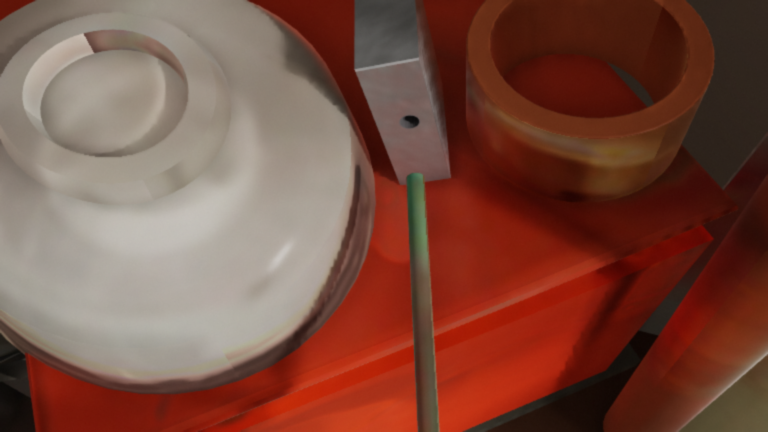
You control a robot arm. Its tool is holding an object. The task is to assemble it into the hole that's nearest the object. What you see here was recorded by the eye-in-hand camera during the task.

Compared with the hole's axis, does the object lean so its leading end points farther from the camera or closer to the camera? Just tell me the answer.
Closer

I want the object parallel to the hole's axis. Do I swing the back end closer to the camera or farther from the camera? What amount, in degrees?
Closer, 4°

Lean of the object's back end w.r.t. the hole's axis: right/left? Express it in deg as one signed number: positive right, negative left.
0

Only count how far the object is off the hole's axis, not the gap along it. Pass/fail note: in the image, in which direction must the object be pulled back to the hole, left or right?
Left

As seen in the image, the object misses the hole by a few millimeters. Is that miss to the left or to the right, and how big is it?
To the right, 1.0 mm
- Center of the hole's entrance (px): (409, 121)
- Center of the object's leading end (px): (415, 176)
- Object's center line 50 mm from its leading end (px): (422, 307)
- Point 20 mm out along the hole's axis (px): (411, 164)
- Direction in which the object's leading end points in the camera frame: [-0.02, -0.89, 0.45]
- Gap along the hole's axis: 25.4 mm
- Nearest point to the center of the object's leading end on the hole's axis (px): (412, 176)
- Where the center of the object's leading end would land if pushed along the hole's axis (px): (412, 122)
